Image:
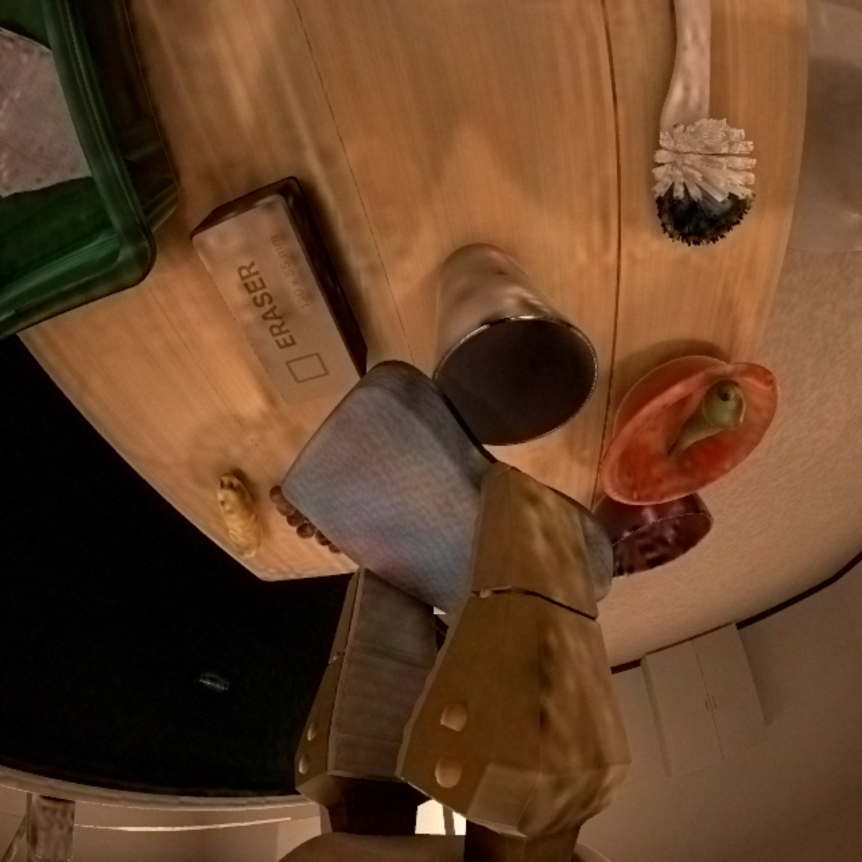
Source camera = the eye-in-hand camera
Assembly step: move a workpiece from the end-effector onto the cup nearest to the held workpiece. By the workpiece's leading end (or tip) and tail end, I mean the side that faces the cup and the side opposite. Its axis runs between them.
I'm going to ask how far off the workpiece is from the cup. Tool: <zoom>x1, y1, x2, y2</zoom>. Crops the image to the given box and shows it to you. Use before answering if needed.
<zoom>230, 180, 760, 710</zoom>
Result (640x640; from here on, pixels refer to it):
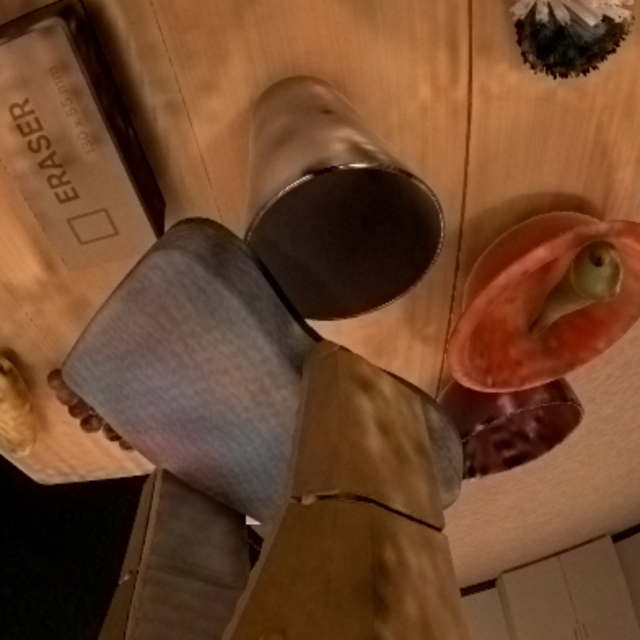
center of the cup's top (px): [347, 252]
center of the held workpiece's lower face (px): [274, 397]
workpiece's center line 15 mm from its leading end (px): [264, 433]
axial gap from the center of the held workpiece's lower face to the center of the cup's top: 49.2 mm
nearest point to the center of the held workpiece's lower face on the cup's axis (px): [383, 365]
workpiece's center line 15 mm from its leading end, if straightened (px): [281, 441]
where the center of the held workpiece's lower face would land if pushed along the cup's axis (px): [258, 282]

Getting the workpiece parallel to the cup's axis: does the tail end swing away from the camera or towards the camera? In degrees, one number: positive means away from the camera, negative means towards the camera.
19

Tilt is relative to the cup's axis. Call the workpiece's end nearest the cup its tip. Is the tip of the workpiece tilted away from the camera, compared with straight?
Yes

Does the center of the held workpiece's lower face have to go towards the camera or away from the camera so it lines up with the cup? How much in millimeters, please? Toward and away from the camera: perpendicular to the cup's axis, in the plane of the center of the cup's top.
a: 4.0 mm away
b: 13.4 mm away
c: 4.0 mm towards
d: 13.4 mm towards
c

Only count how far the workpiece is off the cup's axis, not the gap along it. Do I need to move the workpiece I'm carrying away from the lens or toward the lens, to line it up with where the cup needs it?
I need to move it toward the lens.

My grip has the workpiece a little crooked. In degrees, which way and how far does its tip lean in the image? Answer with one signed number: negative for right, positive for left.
-15°

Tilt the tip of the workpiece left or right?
Left
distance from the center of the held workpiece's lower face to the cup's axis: 33.8 mm
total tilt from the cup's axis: 24°
